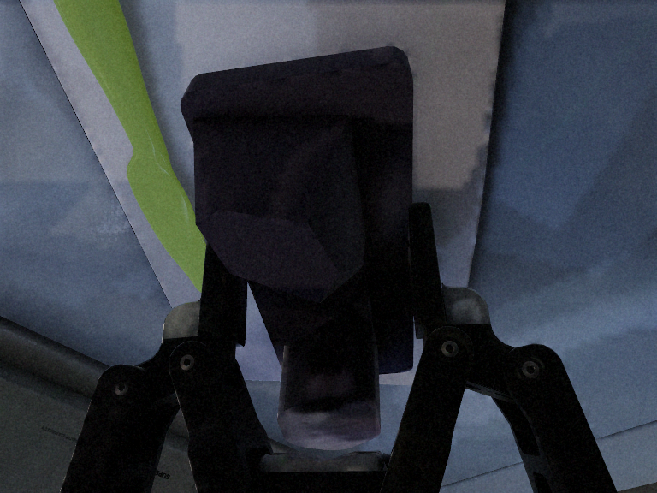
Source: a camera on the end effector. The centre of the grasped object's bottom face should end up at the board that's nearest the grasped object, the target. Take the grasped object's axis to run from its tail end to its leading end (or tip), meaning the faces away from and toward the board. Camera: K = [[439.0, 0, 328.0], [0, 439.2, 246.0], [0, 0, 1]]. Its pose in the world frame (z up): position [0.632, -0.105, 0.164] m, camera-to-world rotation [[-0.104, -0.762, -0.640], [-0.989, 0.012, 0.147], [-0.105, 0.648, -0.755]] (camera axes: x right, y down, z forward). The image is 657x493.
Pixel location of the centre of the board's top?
(290, 203)

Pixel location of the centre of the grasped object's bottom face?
(328, 255)

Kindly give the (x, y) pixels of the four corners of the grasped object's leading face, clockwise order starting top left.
(176, 74), (409, 44), (410, 352), (288, 359)

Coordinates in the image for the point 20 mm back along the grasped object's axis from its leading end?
(327, 299)

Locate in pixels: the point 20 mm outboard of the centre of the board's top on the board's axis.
(281, 232)

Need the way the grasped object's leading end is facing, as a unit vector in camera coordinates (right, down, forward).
[0.02, -0.72, 0.70]

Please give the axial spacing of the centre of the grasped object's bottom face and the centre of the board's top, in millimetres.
32.6

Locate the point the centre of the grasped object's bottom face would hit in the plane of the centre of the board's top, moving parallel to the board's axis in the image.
(336, 203)

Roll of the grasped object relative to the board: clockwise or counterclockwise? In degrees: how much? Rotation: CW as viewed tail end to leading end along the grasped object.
1 degree counterclockwise

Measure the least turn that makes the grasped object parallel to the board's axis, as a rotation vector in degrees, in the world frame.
[-5, 6, 0]

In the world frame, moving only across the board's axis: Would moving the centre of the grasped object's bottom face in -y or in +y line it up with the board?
+y

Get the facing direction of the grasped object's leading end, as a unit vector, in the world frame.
[0.10, 0.08, -0.99]

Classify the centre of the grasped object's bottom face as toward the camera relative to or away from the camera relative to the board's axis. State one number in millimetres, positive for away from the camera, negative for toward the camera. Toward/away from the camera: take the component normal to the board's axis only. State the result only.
-5.1

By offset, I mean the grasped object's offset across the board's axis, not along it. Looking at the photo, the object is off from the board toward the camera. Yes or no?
Yes

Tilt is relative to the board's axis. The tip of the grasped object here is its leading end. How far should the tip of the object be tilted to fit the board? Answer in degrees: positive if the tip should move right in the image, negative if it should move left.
+6°

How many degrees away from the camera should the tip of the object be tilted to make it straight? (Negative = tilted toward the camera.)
4°
